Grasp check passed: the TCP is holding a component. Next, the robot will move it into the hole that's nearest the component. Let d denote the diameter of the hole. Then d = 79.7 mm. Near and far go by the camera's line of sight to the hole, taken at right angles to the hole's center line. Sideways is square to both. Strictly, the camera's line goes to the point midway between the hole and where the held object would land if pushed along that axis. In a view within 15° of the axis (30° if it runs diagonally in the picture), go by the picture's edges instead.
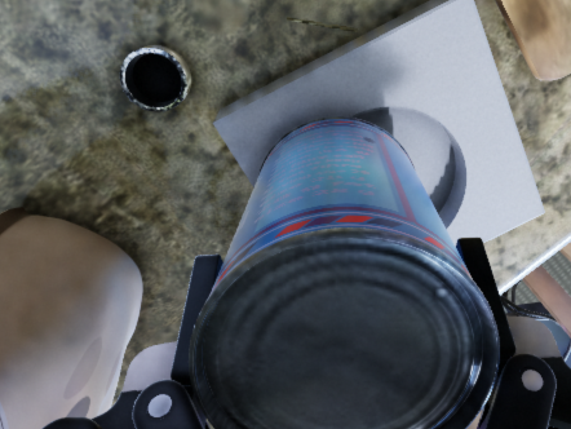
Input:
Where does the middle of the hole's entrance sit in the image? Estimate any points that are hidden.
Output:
(386, 188)
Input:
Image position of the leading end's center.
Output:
(338, 195)
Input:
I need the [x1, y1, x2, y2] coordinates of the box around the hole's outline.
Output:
[303, 106, 466, 260]
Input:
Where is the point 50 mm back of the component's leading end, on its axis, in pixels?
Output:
(340, 247)
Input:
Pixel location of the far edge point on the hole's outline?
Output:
(411, 254)
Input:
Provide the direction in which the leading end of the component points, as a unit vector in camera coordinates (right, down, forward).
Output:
[-0.05, -0.36, 0.93]
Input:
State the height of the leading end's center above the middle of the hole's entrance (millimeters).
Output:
3 mm
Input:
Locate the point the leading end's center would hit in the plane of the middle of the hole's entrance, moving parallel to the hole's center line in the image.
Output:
(337, 192)
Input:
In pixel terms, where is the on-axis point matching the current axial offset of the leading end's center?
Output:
(388, 191)
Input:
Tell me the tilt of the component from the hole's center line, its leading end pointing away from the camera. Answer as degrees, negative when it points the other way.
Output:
3
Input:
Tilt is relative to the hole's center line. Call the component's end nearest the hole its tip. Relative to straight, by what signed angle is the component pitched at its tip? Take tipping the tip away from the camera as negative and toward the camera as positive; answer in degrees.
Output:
-3°
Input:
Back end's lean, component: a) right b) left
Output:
b
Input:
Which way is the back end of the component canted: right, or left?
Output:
It's canted left.
